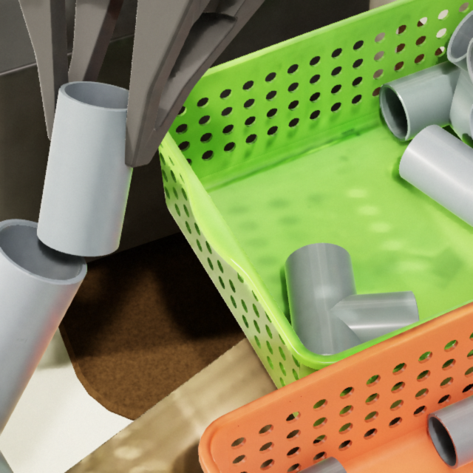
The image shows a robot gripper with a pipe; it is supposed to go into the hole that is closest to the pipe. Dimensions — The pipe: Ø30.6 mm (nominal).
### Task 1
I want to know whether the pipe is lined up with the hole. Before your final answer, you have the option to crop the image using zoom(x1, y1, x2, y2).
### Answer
zoom(0, 80, 270, 350)
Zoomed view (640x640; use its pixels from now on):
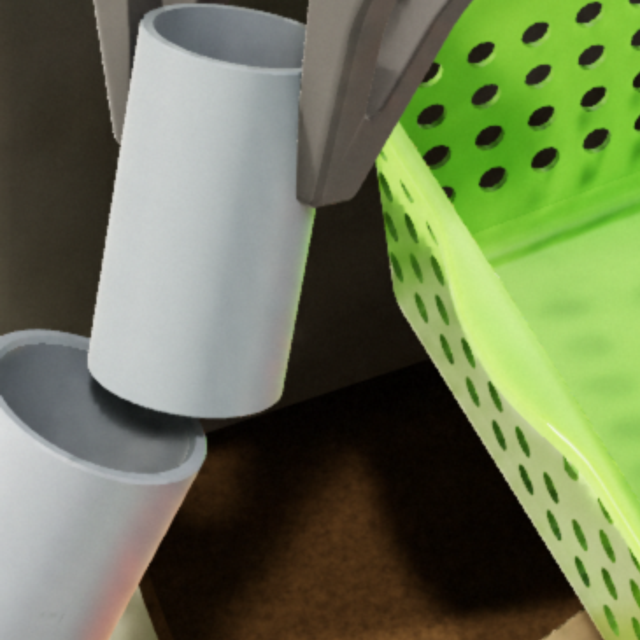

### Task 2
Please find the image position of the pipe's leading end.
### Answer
(185, 376)

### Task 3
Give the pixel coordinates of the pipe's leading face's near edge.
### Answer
(164, 413)

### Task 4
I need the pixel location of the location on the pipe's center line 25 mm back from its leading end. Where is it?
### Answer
(210, 229)

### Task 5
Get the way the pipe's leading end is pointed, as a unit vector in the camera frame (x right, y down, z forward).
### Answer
[-0.20, 0.91, 0.38]

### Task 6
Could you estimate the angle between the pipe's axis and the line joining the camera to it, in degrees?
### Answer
66.5°

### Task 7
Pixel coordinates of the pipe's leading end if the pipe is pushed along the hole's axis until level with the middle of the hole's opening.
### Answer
(166, 412)

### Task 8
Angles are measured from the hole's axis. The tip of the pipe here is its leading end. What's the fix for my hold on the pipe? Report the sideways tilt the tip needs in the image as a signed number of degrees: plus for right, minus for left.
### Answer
-16.2°

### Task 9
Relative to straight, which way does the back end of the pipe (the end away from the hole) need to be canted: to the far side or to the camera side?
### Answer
Camera side

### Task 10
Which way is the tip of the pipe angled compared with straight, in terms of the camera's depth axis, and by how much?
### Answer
Toward the camera, 4.6°

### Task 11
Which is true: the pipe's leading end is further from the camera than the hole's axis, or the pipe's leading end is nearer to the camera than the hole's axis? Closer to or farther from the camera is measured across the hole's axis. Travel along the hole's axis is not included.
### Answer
Further

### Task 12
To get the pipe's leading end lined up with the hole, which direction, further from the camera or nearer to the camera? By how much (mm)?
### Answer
Nearer, 7.7 mm
